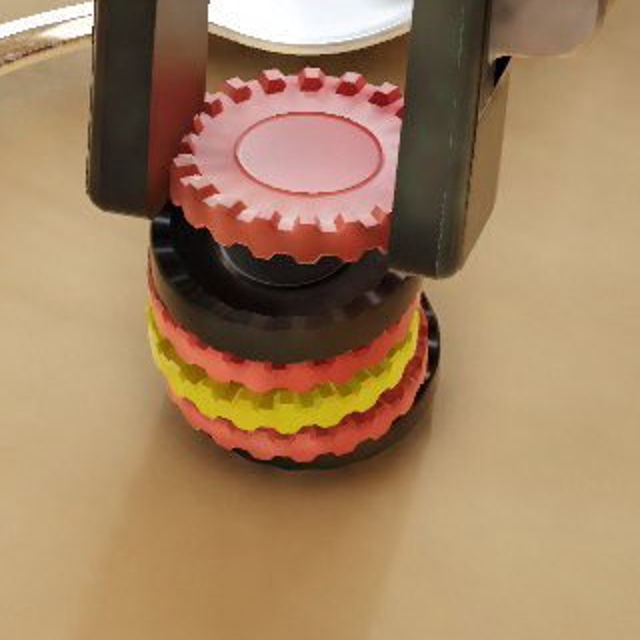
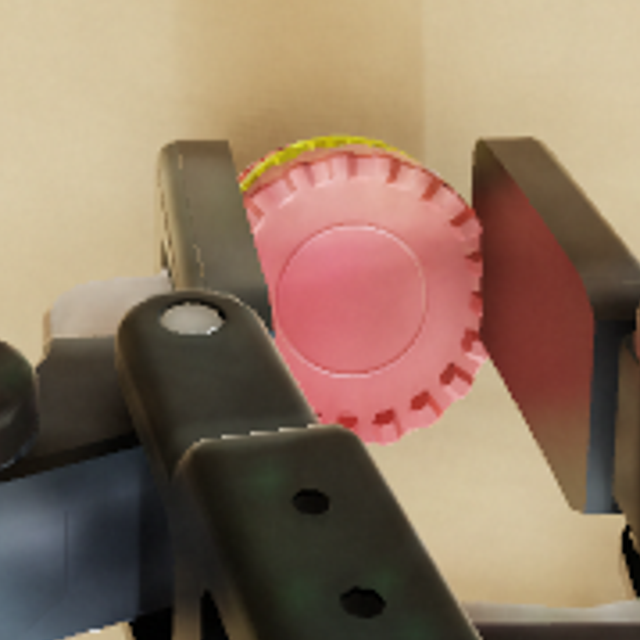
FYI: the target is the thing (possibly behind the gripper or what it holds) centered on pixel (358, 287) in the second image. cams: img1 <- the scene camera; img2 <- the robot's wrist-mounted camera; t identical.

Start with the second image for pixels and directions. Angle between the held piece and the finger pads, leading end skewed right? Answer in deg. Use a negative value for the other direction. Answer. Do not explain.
0
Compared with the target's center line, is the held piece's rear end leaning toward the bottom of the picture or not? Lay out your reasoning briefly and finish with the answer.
Leading end at (346, 287)
10 mm back along its center line: (363, 319)
If it were straight, that would be at (361, 294)
The difference has a component of 25.5 px toward the bottom of the picture
At about 10.12 px/mm, that's 25.5 / 10.12 = 2.5 mm
Its rear end leans asin(2.5 / 10) = 14° that way, so its leading end points toward the top of the picture
=> yes
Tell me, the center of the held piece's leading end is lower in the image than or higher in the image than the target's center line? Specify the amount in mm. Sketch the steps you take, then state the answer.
Leading end at (346, 287), target at (358, 287)
Gap along the axis ≈ 8.6 mm
Pushed straight on, it lands at (333, 282)
Its miss has a component of 4.7 px toward the top of the picture
Scale that way ≈ 9.06 px/mm
Offset = 4.7 / 9.06 = 0.5 mm
=> 0.5 mm higher
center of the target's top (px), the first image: (287, 223)
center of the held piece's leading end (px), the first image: (308, 182)
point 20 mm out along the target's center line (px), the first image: (283, 106)
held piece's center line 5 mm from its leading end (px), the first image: (309, 145)
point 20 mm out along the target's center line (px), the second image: (391, 300)
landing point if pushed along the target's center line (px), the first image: (309, 231)
